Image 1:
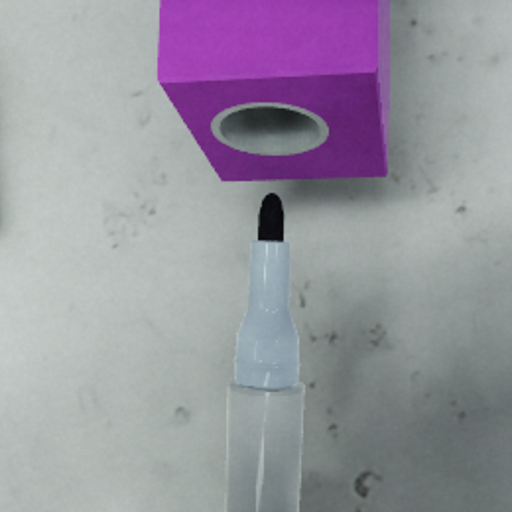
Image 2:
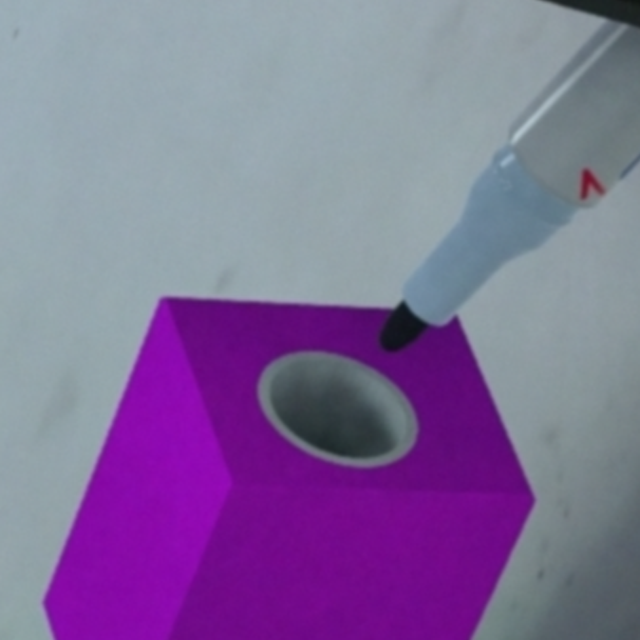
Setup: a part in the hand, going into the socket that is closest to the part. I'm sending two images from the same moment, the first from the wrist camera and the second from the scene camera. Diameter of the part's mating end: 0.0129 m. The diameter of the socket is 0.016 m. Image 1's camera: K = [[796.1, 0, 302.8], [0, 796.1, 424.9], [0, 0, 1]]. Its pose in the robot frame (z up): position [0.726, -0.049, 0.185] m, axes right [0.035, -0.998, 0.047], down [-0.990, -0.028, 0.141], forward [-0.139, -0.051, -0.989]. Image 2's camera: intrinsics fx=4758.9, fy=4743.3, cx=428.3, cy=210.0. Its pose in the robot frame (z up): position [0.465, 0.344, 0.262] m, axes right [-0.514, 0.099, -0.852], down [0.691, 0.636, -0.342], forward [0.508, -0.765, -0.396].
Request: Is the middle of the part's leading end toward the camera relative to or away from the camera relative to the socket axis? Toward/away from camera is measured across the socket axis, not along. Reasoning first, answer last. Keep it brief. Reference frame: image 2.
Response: Image 2: leading end at (383, 348), socket at (338, 408)
Image 1: leading end at (272, 193), socket at (270, 130)
Let g be the gap along the axis, d the offset away from image 2's camera, and s the offset to the right in image 2
s ≈ 2.0 mm
In image 2 it looks 8.1 mm out along the axis: 0.79 g + 0.62 d = 8.1
In image 1 it looks 0.6 mm across the axis (right is positive): 0.94 d - 0.34 s = 0.6
Solving: g = 9.2 mm, d = 1.4 mm
=> Away

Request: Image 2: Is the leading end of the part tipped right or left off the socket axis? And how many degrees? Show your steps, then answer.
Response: Leading end at (383, 348)
30 mm back along its center line: (548, 170)
If it were straight, that would be at (470, 143)
The difference has a component of 83.0 px right
At about 9.32 px/mm, that's 83.0 / 9.32 = 8.9 mm
Its tail end leans asin(8.9 / 30) = 17° that way, so its leading end points left
=> 17° left

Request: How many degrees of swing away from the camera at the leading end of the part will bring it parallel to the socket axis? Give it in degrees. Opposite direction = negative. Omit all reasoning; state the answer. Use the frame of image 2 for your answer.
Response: 6
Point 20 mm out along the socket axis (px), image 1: (266, 254)
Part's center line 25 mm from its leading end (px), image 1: (267, 347)
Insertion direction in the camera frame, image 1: [0.02, -1.00, 0.08]
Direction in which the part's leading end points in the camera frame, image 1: [0.04, -0.97, -0.24]
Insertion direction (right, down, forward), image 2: [-0.32, 0.75, 0.58]
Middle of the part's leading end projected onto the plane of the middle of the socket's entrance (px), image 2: (357, 408)
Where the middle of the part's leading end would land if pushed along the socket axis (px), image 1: (273, 137)

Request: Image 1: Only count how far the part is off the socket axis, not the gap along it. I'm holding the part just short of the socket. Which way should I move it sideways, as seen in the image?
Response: Left.

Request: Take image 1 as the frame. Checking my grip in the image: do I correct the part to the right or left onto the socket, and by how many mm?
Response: Left, 0.6 mm
